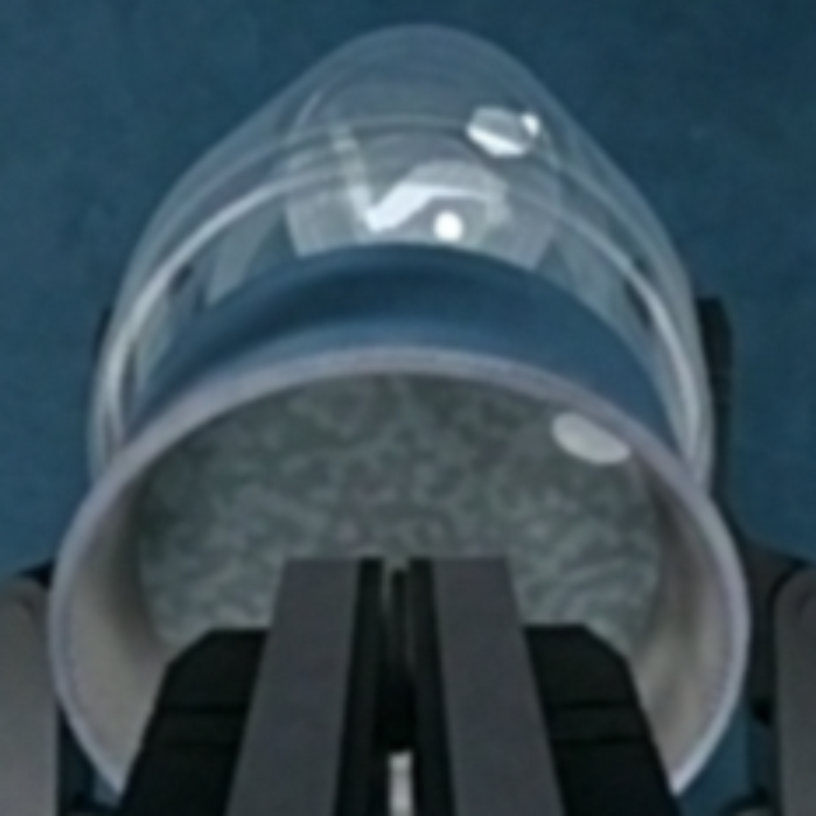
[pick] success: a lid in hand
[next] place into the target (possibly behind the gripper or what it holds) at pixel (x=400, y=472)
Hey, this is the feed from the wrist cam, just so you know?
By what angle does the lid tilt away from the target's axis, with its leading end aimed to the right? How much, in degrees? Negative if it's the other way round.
-2
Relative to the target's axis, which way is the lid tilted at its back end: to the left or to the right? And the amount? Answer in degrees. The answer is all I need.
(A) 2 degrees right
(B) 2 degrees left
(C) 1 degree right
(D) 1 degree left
A
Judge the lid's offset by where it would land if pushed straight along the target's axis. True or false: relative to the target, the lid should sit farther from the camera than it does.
True
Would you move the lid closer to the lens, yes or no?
No
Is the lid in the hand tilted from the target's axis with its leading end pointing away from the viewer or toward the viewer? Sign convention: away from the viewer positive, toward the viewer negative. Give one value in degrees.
-11
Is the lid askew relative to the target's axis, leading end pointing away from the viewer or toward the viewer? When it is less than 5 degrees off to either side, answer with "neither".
toward
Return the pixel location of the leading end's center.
(400, 513)
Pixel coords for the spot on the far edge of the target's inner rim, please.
(385, 712)
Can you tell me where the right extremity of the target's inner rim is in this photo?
(674, 491)
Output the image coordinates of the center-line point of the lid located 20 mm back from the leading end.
(399, 658)
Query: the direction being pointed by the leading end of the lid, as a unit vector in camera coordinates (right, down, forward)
[-0.01, -0.65, 0.76]
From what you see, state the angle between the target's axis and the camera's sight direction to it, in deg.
20 degrees
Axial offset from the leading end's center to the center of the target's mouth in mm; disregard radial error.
18 mm
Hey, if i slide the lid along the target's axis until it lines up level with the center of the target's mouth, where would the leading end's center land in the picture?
(404, 444)
